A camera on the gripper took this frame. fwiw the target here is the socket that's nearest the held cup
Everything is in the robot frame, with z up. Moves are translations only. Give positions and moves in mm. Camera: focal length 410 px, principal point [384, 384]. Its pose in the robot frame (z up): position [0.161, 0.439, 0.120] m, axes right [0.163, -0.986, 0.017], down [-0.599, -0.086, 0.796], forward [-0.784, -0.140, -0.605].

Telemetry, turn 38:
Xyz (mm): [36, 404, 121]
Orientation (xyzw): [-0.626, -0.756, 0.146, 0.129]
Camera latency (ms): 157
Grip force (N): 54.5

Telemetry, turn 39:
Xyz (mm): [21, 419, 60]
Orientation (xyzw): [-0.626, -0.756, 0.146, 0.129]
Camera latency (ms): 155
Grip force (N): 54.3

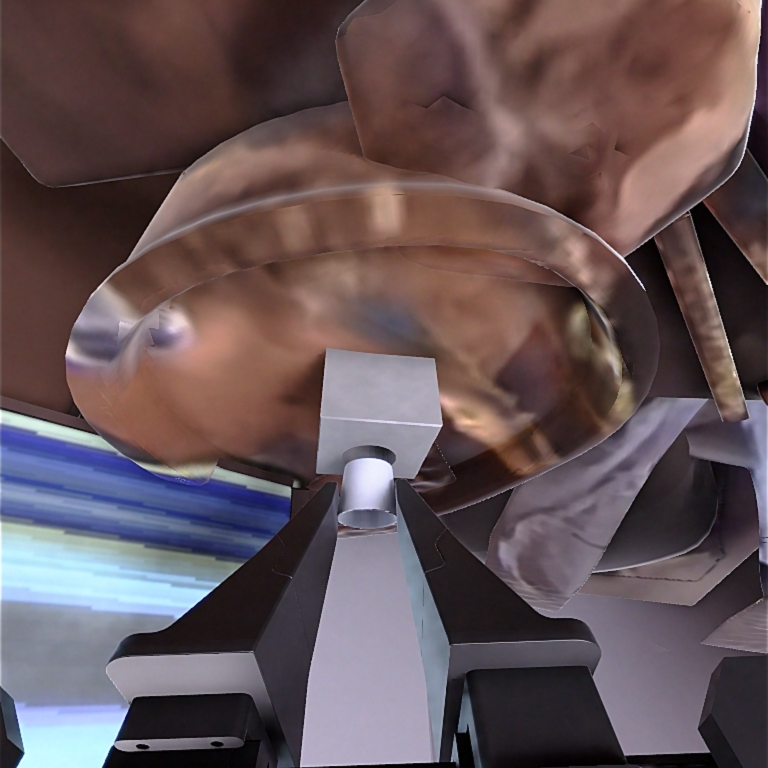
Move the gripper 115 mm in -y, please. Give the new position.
[21, 304, 60]
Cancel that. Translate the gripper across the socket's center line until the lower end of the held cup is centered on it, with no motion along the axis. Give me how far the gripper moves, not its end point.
[-4, -1, 0]
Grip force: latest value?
54.3 N
